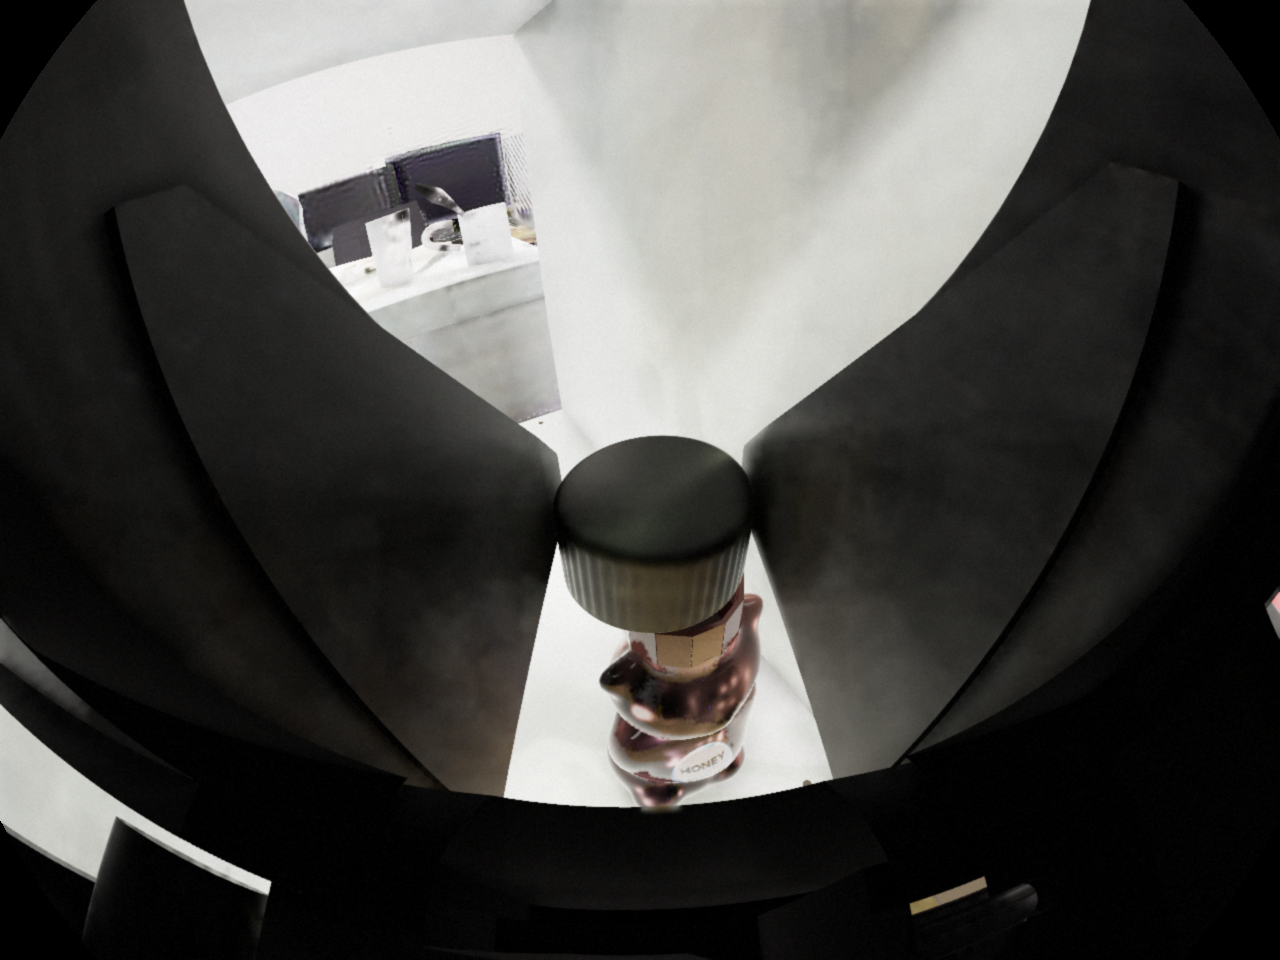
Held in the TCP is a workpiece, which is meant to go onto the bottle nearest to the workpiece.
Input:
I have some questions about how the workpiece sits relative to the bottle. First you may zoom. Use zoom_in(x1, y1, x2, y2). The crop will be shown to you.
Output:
zoom_in(400, 430, 830, 860)
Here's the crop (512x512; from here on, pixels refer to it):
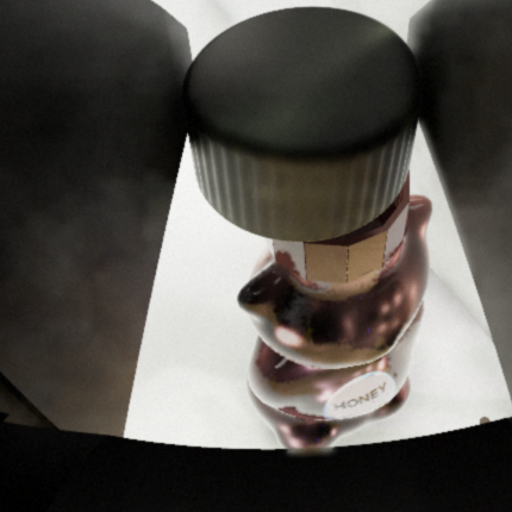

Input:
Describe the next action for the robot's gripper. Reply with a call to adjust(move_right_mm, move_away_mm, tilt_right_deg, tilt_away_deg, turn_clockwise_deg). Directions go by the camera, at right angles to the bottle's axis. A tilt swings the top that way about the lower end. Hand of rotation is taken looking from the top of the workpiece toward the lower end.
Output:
adjust(5.9, 11.0, -1, 1, 0)
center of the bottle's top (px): (333, 181)
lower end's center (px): (302, 151)
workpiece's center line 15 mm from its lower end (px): (301, 90)
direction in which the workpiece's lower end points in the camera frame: [0.03, 0.76, 0.65]
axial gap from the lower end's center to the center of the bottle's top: 22.4 mm
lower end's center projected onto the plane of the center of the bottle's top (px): (306, 223)
